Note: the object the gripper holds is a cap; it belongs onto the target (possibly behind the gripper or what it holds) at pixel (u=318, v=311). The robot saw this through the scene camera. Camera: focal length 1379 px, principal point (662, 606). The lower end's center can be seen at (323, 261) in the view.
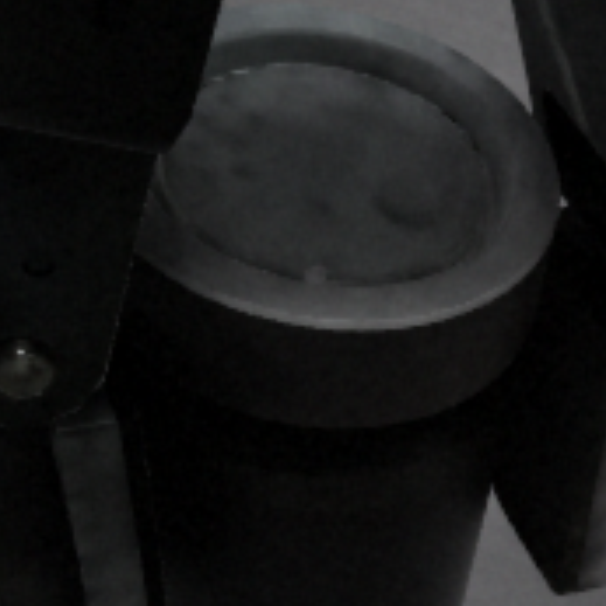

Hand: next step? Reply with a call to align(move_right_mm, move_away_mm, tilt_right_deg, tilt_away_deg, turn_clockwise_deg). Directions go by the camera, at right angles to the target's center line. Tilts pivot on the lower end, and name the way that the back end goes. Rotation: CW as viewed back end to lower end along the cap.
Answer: align(-0.1, -0.3, 0, -1, 0)
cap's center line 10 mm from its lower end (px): (329, 176)
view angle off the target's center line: 43°
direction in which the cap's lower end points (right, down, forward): [-0.25, 0.54, 0.80]
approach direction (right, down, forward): [-0.25, 0.52, 0.82]
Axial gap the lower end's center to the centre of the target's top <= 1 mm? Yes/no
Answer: no
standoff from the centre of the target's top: 6.4 mm
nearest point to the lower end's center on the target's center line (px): (322, 263)
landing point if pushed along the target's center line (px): (320, 309)
